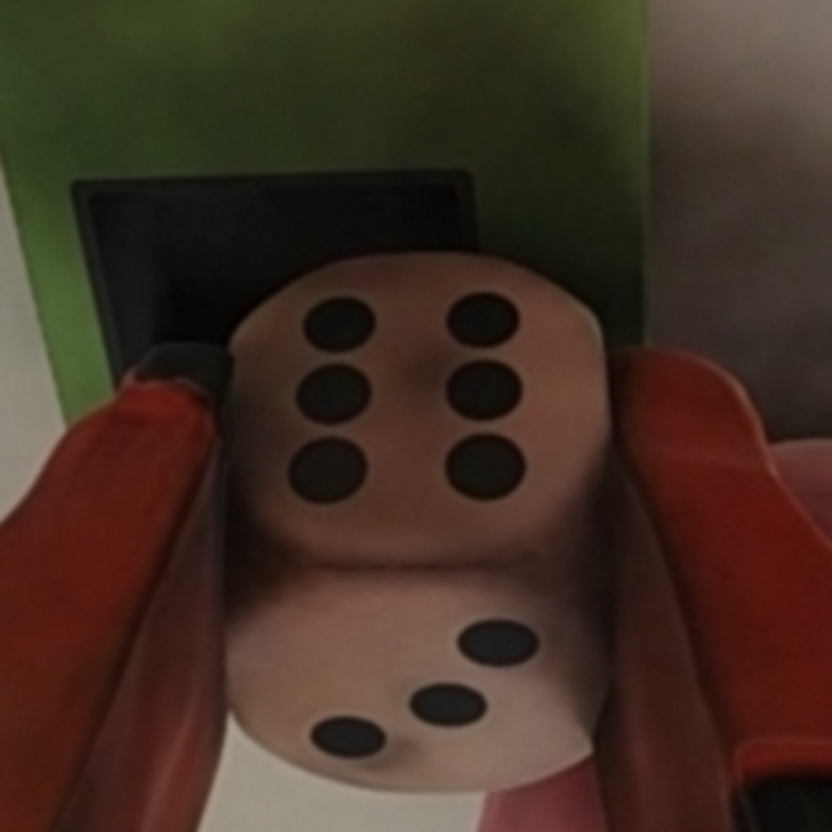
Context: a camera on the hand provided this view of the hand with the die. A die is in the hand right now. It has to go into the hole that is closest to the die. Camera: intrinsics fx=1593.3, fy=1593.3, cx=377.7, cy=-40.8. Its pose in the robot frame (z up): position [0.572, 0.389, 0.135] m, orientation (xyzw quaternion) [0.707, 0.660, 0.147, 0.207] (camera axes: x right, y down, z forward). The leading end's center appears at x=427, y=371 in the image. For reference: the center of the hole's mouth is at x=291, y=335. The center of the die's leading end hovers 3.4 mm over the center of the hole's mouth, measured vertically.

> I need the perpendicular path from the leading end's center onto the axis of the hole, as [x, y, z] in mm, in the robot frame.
[-1.1, -11.5, 0.0]
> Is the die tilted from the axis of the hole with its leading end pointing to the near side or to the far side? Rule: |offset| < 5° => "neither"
Near side
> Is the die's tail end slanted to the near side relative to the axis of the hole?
No
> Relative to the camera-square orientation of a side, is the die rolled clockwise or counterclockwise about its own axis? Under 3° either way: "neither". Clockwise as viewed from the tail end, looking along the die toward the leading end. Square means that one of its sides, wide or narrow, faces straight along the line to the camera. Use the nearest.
Counterclockwise
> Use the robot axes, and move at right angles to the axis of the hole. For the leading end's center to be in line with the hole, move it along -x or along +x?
-x
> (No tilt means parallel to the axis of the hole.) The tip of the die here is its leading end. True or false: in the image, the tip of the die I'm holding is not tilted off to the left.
False
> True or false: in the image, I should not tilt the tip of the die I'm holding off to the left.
True
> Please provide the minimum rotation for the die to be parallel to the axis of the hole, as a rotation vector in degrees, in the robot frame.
[1, -7, 0]
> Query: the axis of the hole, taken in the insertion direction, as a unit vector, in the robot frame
[0.00, 0.00, -1.00]
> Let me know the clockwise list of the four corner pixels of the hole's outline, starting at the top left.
x=85, y=193, x=457, y=181, x=479, y=466, x=145, y=470
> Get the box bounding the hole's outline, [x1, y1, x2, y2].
[85, 181, 479, 470]
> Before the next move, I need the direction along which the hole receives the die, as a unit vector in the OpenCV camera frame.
[0.07, -0.49, 0.87]
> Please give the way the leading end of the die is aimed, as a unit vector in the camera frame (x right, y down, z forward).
[0.04, -0.58, 0.81]
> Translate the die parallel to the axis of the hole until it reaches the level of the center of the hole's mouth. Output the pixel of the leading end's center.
x=428, y=342
